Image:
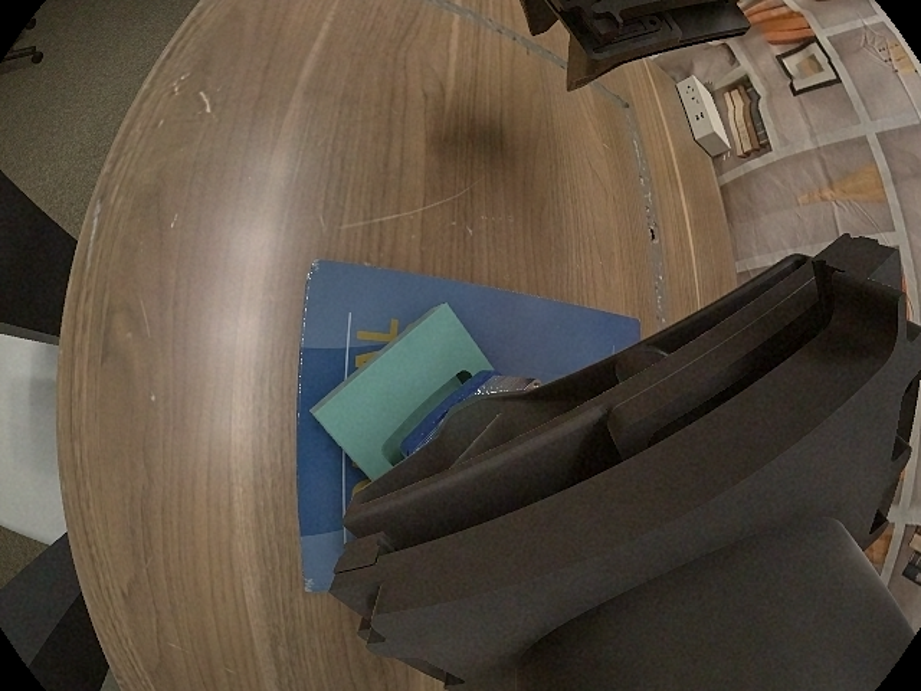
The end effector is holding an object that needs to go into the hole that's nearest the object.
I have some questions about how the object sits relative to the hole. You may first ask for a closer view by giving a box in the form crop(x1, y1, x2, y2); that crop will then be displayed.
crop(300, 360, 530, 590)
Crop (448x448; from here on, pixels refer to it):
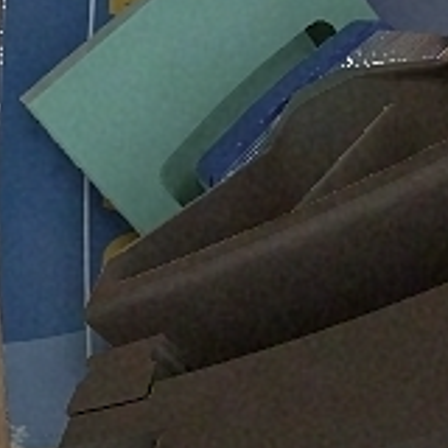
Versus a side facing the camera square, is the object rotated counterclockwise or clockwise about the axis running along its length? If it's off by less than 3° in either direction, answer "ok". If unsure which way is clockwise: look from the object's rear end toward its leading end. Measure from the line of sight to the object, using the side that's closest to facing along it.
Clockwise
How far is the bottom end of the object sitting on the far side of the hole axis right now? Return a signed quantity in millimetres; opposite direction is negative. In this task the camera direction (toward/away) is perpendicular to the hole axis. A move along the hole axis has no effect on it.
2
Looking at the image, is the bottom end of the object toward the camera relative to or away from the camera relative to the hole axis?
Away
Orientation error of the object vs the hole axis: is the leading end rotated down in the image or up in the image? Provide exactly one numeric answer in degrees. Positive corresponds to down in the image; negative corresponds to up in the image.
-4
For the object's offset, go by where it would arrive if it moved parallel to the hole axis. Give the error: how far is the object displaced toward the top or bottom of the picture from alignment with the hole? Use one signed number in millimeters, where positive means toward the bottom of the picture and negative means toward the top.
-3 mm
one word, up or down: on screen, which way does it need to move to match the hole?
down
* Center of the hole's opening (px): (277, 135)
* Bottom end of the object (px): (306, 128)
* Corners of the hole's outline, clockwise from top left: (147, 169), (320, 8), (389, 102), (234, 263)
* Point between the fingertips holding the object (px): (354, 127)
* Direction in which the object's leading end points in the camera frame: [-0.45, 0.02, 0.89]
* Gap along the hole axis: 9 mm
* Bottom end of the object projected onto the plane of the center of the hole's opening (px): (288, 124)
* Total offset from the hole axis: 4 mm
